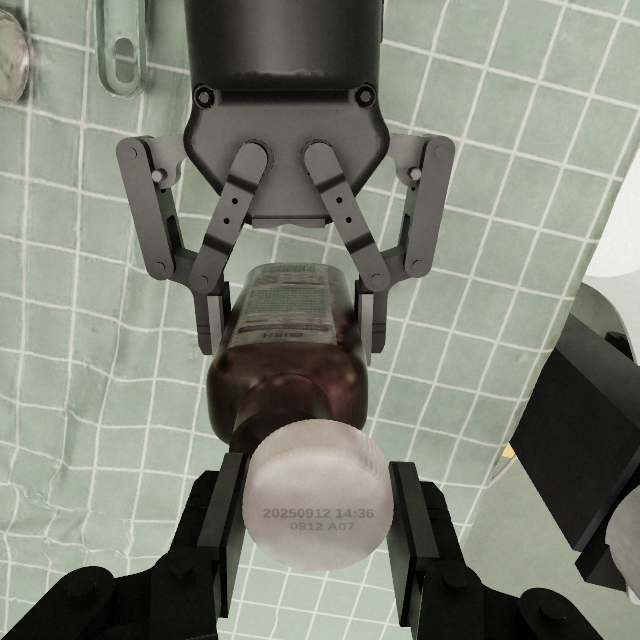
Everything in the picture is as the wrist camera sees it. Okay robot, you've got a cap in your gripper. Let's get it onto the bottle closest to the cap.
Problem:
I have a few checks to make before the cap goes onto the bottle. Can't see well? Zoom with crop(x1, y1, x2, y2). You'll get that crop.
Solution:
crop(130, 310, 420, 600)
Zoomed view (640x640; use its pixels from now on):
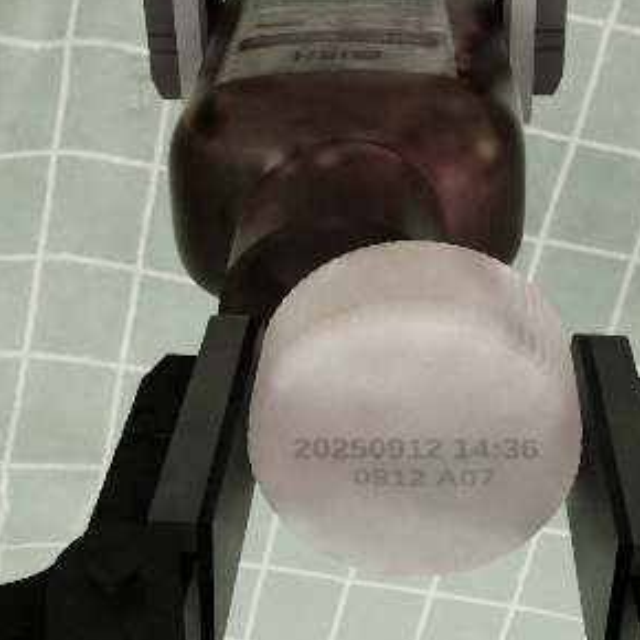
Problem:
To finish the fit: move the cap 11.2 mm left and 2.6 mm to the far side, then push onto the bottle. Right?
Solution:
Yes. It's already straight, so go ahead.
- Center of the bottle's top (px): [336, 319]
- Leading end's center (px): [415, 372]
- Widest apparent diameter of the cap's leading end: 312 px
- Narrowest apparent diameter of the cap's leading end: 255 px
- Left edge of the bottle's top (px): [216, 316]
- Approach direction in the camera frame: [-0.01, -0.37, 0.93]
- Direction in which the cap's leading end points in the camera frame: [0.01, -0.37, 0.93]
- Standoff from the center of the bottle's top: 14.7 mm
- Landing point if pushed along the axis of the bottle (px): [414, 307]
